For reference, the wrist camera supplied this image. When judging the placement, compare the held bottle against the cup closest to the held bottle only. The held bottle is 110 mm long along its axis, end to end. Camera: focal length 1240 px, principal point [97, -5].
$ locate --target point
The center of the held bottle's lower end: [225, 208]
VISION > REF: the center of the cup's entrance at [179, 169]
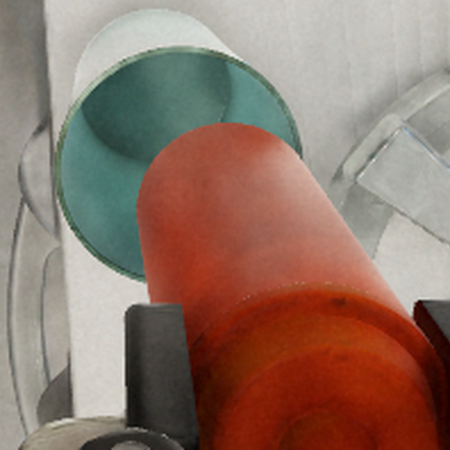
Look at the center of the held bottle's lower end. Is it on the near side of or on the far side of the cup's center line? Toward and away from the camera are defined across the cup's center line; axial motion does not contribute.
Far side
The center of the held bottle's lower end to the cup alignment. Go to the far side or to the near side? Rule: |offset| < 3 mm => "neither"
Near side
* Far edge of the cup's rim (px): [216, 276]
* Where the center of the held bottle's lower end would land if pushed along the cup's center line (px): [225, 206]
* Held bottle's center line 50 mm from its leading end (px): [268, 314]
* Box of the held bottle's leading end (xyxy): [136, 121, 314, 294]
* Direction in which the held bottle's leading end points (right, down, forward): [-0.03, -0.15, 0.99]
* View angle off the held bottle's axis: 19.6°
